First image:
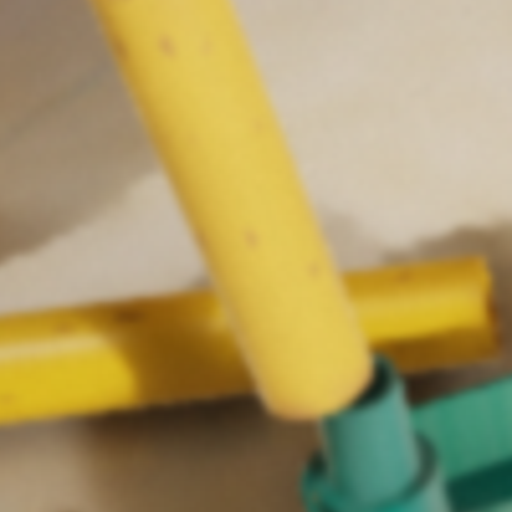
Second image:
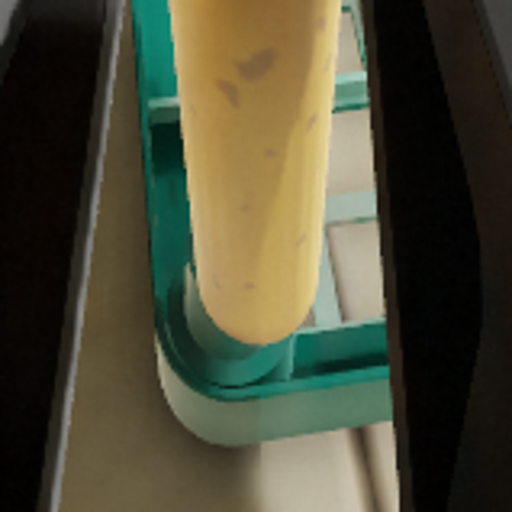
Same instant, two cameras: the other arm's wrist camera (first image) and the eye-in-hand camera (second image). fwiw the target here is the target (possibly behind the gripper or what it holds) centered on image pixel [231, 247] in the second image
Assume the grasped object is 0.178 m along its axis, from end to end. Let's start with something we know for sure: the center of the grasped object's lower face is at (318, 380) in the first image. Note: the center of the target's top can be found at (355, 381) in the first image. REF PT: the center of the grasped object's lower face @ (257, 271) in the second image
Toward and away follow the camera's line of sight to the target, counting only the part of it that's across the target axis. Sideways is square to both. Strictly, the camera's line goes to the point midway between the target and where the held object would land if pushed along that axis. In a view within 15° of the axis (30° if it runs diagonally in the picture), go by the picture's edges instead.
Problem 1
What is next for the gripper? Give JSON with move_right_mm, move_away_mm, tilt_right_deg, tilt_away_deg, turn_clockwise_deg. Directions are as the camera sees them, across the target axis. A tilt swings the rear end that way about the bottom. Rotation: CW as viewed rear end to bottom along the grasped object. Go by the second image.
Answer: {"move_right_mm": -4.4, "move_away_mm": 5.8, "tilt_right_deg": 1, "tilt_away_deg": 7, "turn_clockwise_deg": 0}
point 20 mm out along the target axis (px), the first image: (336, 297)
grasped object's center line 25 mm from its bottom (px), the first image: (274, 274)
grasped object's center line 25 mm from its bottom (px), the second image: (257, 215)
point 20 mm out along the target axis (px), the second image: (232, 188)
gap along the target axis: 5.9 mm
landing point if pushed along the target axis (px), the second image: (257, 288)
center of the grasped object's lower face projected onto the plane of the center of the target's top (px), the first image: (324, 404)
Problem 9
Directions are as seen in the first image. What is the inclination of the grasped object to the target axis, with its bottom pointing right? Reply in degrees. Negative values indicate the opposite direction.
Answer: 7
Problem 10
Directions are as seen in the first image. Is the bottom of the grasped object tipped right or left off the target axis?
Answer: right
